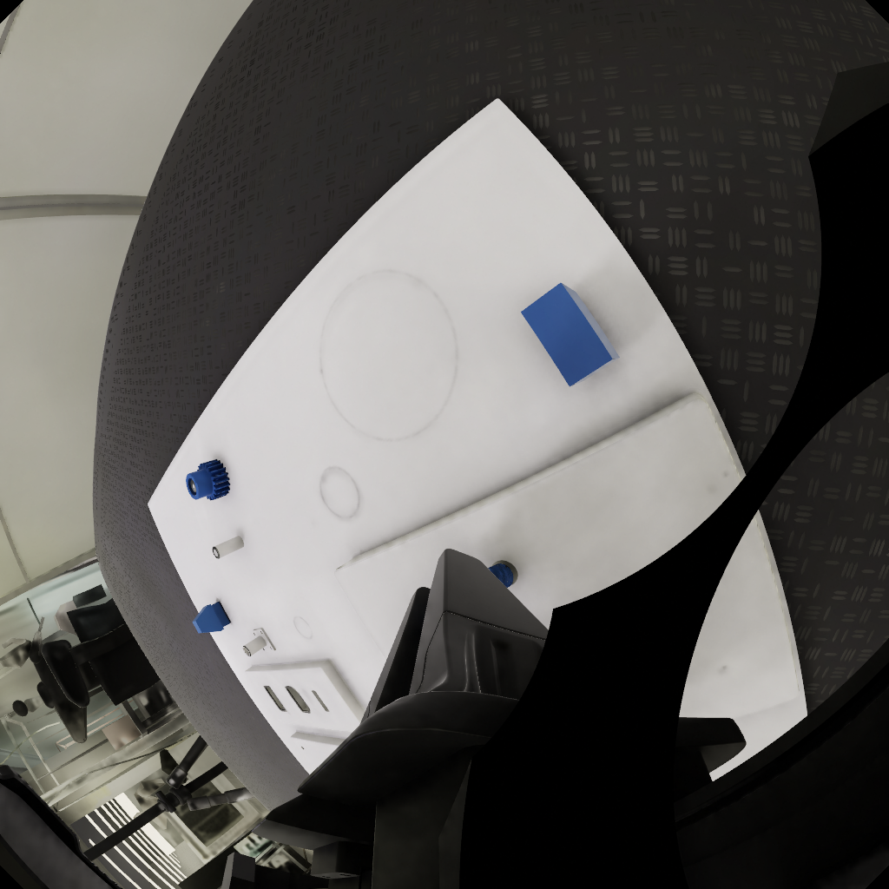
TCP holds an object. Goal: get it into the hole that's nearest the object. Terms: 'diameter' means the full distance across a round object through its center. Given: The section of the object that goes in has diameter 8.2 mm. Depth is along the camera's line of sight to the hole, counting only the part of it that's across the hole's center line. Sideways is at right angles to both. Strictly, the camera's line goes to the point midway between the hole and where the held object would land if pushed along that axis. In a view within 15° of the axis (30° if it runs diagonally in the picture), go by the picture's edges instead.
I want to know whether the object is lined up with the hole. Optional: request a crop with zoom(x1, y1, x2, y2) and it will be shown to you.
zoom(440, 530, 540, 630)
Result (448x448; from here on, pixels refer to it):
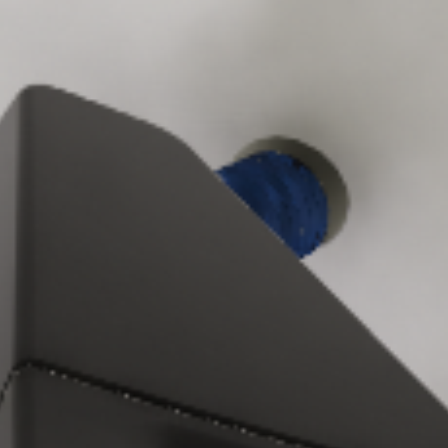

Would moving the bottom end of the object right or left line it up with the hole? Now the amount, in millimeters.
0 mm

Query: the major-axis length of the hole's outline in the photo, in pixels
127 px

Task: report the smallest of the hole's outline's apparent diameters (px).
102 px

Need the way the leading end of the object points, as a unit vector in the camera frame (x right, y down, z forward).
[0.60, 0.02, 0.80]

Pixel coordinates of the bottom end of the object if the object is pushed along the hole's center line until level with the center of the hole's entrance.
[286, 195]

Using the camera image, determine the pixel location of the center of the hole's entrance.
[286, 194]

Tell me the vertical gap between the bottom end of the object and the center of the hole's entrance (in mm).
2 mm

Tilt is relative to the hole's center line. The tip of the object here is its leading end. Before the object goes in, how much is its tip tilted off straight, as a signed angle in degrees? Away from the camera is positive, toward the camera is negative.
+7°

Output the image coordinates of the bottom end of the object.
[277, 206]

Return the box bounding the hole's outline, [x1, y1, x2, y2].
[228, 139, 347, 249]

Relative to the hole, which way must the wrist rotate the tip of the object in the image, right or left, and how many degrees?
Left, 14 degrees

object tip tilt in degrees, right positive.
14
